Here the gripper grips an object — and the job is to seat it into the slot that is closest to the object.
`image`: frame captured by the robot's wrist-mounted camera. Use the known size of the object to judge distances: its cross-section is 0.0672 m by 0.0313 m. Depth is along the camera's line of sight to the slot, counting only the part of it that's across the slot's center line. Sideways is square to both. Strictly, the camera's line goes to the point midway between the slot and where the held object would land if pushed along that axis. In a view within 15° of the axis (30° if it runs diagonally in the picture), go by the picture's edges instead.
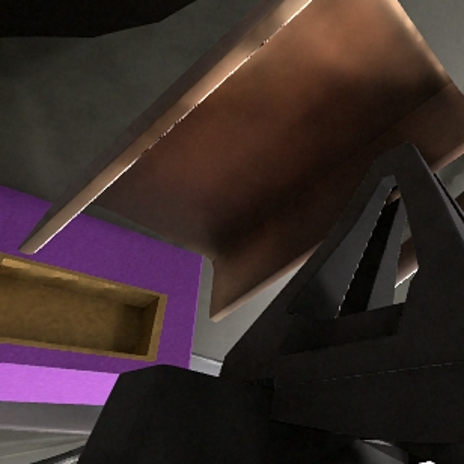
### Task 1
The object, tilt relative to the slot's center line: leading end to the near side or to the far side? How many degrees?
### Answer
Far side, 1°
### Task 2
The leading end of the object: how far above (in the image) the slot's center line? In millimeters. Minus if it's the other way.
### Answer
-0.8
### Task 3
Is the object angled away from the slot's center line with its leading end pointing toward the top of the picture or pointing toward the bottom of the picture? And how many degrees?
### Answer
Up, 1°
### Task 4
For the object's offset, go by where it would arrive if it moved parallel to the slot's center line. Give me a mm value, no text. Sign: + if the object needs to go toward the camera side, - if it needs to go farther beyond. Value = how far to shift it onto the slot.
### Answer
-17.1
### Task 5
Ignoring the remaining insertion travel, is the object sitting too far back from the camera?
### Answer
No.
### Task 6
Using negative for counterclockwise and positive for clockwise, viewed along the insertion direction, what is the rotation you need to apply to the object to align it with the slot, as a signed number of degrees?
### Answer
-6°
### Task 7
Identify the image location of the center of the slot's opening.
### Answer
[80, 310]
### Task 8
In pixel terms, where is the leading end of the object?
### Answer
[148, 255]
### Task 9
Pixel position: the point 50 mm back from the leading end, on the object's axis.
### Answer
[240, 181]
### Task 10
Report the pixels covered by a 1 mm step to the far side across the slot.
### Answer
2.4
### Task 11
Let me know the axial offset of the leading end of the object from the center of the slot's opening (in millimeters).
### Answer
67.8 mm
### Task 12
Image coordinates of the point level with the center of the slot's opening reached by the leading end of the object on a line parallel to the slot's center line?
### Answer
[47, 341]
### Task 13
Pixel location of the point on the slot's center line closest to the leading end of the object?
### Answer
[174, 230]
